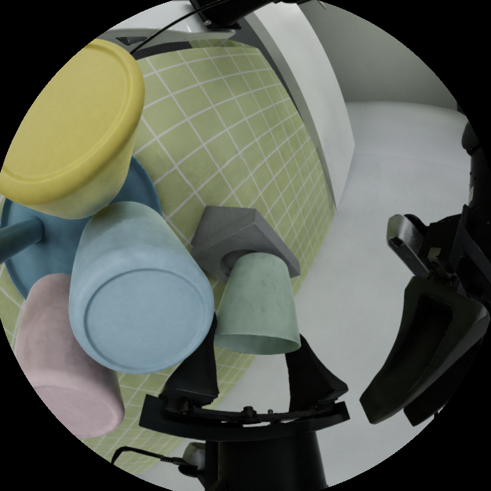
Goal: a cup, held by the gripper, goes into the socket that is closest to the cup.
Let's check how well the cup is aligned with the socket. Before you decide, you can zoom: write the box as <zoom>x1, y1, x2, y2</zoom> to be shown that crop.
<zoom>170, 200, 330, 360</zoom>
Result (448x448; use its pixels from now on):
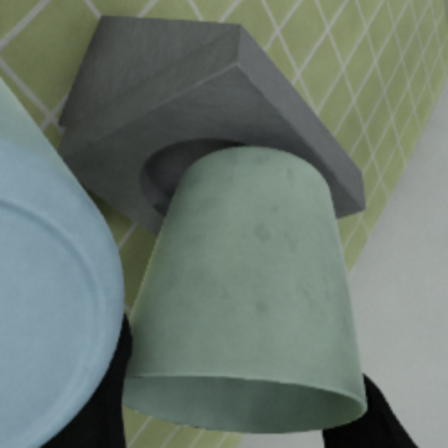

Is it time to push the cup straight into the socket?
Not yet. Move the cup 14.4 mm to the left and 6.7 mm further from the camera. Then slide it straight in.
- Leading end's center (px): (253, 191)
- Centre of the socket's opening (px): (216, 191)
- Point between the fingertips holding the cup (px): (233, 373)
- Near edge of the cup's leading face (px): (260, 143)
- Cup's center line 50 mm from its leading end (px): (244, 314)
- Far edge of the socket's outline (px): (214, 232)
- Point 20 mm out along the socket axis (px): (211, 234)
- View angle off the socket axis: 53.8 degrees
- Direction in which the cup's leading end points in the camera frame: [0.11, -0.71, 0.70]
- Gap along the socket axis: 3.6 mm
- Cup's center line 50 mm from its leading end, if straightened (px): (245, 315)
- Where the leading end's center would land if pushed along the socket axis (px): (254, 184)
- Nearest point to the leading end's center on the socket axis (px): (215, 199)
